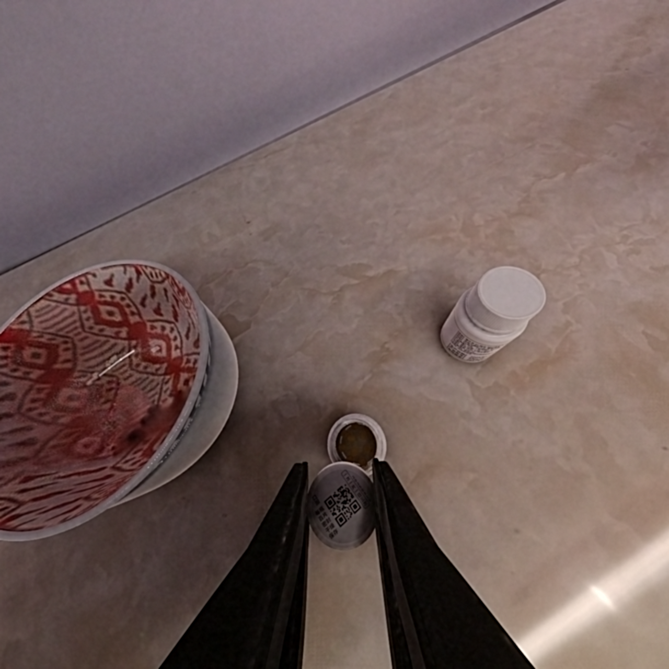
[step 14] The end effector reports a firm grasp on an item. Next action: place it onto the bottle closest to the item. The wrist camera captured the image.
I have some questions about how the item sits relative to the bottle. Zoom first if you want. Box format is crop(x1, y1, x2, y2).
crop(220, 380, 480, 640)
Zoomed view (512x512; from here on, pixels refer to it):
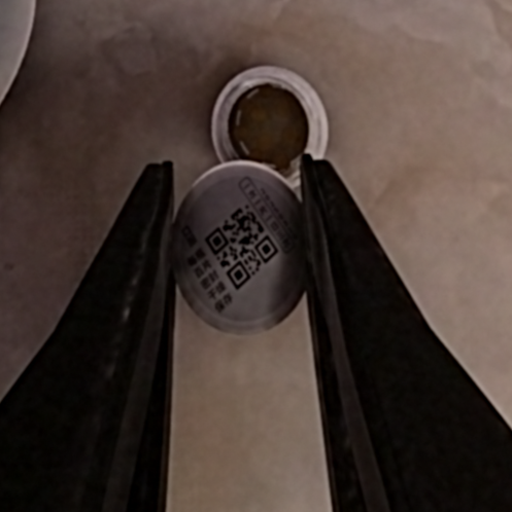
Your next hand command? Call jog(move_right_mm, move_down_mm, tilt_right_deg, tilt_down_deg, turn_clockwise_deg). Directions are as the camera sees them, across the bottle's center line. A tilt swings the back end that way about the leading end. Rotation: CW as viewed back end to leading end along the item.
jog(4.5, -19.2, -5, 4, 0)
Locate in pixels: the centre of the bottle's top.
[264, 128]
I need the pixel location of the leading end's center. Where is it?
[242, 235]
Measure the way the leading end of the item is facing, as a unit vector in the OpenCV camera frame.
[0.04, 0.44, 0.90]
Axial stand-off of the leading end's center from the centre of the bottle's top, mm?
Hard to tell when looking along the axis: roughly 0 to 10 mm. A look from the side would settle it.
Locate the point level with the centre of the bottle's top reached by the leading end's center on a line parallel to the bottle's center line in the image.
[246, 228]
